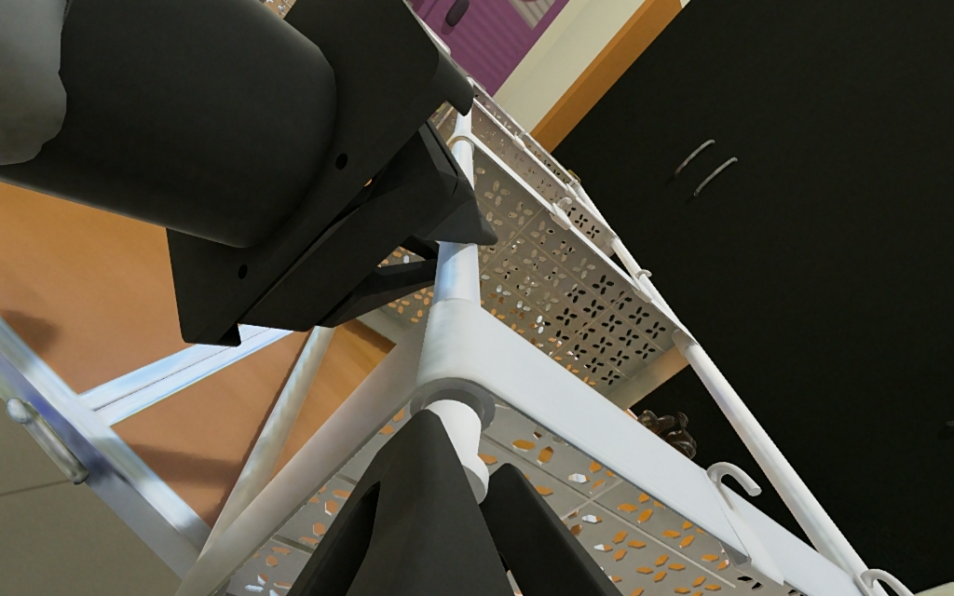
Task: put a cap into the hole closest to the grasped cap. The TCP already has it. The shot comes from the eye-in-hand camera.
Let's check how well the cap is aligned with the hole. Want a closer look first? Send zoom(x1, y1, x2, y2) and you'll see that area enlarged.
zoom(390, 350, 500, 460)
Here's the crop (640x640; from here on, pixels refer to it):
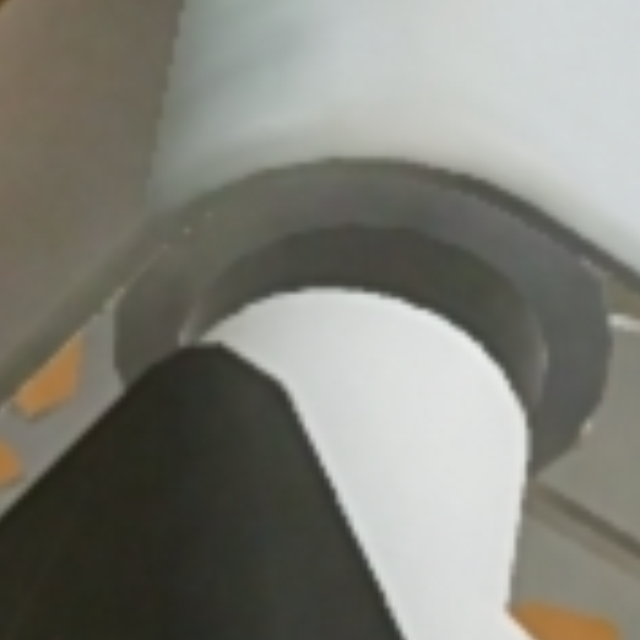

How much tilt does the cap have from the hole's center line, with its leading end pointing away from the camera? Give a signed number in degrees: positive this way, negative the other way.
-3.6

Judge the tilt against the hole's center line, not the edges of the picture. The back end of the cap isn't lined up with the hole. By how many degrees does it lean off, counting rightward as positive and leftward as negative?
-7.9°

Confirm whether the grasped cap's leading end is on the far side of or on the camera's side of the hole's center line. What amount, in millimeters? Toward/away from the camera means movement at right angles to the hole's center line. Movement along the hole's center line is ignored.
camera's side, 0.6 mm

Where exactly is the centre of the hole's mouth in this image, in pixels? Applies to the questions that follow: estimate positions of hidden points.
x=362, y=362

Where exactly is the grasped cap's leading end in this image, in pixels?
x=355, y=402

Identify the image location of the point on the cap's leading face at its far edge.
x=351, y=515

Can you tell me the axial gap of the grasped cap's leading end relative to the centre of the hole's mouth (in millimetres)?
2.6 mm

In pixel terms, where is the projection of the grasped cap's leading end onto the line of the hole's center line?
x=360, y=414

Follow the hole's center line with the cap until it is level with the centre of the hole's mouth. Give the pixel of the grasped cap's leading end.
x=358, y=350

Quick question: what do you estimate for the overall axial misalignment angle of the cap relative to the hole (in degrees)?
8.7 deg
